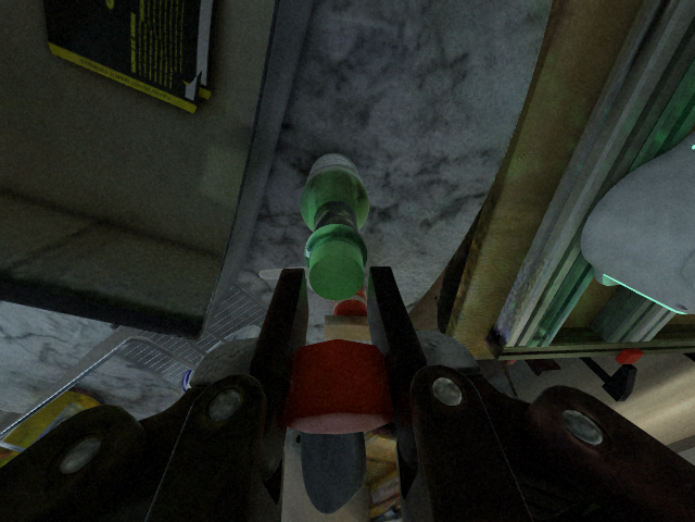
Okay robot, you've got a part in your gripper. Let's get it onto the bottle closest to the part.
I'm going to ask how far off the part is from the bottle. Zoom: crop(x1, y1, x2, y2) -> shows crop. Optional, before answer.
crop(190, 190, 510, 510)
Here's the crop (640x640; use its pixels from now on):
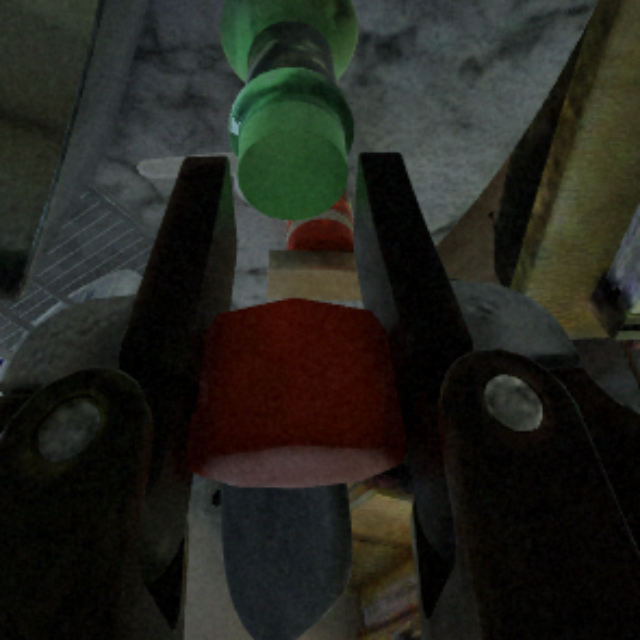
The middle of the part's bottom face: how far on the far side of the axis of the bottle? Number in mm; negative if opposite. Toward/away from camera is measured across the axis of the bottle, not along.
-1.6
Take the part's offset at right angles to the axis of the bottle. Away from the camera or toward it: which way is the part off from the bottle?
toward
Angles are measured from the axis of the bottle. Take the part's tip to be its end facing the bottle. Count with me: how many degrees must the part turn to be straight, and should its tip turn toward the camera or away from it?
15 degrees, away from the camera.
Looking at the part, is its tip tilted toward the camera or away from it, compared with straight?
toward
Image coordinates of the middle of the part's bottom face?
[296, 342]
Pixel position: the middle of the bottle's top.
[293, 178]
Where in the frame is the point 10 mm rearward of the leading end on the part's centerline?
[297, 432]
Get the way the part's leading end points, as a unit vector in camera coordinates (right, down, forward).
[-0.04, -0.72, 0.69]
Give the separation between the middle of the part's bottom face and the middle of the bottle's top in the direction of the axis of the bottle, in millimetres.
37.8 mm
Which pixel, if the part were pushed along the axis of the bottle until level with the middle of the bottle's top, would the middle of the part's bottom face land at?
[292, 171]
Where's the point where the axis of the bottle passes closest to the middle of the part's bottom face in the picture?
[297, 350]
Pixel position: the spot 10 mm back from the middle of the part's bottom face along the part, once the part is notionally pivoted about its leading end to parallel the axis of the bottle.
[298, 423]
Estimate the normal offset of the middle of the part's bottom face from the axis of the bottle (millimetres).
1.6 mm
